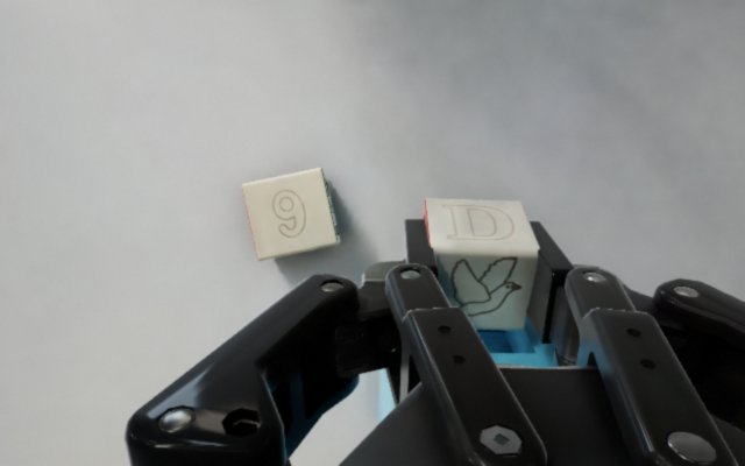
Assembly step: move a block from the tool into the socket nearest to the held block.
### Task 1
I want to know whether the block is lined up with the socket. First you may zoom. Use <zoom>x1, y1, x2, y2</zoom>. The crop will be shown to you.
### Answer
<zoom>350, 200, 580, 430</zoom>
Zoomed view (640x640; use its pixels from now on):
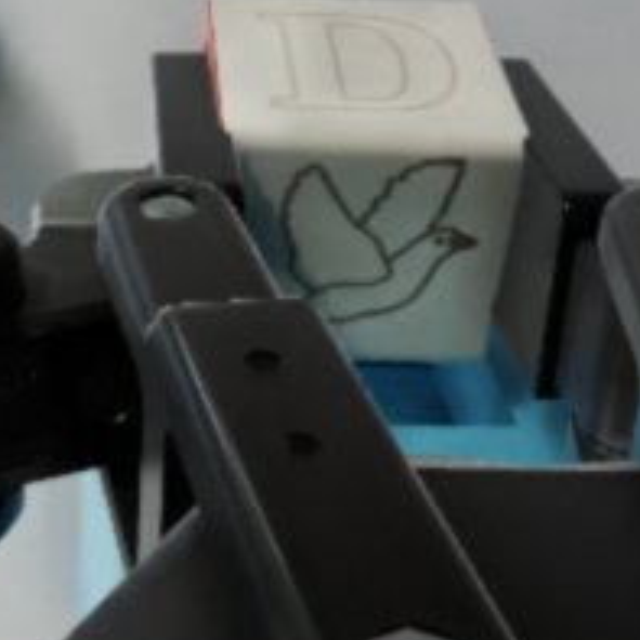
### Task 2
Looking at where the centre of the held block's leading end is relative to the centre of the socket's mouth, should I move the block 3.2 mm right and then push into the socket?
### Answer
Not yet. Swing the block's rear end 8 degrees away from the camera, pivoting on its leading end. Twist it 3 degrees counterclockwise, as seen from its rear end. Then make that move, and push it straight in.
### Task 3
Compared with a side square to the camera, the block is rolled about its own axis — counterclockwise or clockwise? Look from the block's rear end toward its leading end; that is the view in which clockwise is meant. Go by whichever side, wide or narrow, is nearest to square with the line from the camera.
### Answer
Counterclockwise
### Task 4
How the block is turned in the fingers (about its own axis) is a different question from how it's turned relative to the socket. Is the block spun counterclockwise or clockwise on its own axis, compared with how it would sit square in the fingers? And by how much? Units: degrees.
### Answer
Clockwise, 1 degree
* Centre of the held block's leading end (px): (326, 278)
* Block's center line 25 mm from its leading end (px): (353, 98)
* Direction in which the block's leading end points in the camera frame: [-0.02, 0.84, 0.54]
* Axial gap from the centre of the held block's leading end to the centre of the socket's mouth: 8.5 mm
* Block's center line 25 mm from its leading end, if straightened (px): (350, 82)
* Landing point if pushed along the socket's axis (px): (318, 339)
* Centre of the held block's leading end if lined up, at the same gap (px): (353, 282)
